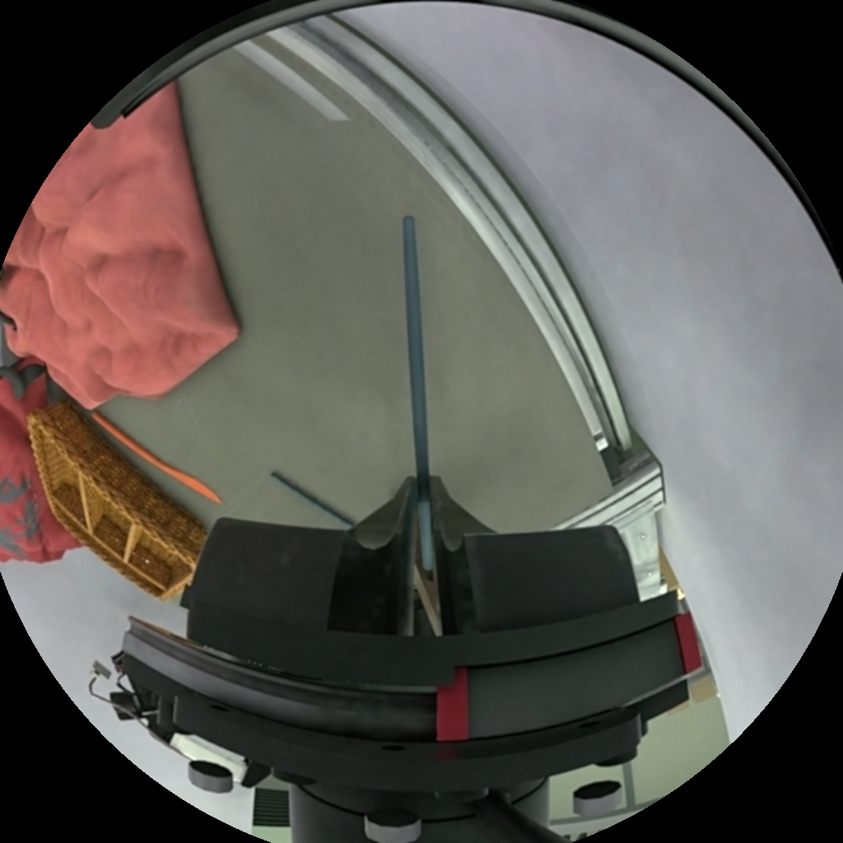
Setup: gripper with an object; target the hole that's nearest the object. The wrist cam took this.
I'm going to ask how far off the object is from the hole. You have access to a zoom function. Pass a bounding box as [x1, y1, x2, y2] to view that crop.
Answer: [370, 520, 470, 620]
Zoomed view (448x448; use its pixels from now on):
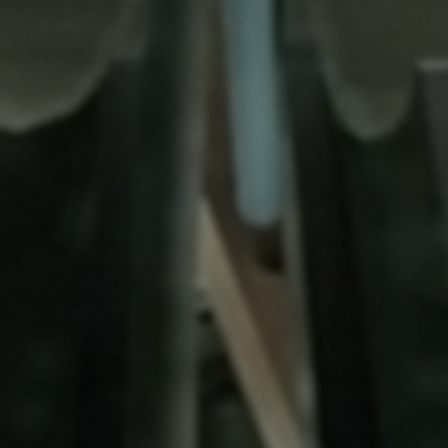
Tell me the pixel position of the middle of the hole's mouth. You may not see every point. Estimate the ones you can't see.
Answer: (278, 250)
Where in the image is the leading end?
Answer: (262, 207)
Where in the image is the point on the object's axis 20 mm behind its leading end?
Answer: (258, 142)
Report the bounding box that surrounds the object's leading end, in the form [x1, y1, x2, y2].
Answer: [240, 189, 283, 226]
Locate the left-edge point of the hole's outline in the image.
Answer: (250, 252)
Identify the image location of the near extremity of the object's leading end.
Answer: (262, 226)
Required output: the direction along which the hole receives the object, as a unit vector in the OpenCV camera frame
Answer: [0.04, 0.82, 0.57]
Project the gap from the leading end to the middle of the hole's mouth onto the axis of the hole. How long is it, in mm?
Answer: 3 mm
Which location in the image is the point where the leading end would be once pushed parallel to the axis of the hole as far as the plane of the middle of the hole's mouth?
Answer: (262, 216)
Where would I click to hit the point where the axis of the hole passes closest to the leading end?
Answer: (278, 242)
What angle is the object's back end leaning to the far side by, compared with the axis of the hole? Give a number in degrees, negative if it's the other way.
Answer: 0
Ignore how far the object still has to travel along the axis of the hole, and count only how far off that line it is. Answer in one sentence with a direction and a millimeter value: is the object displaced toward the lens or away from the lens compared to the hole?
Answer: It is displaced 6 mm away from the lens.
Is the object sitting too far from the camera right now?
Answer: Yes
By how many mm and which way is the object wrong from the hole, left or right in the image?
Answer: 2 mm left
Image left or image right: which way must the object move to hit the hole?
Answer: Image right
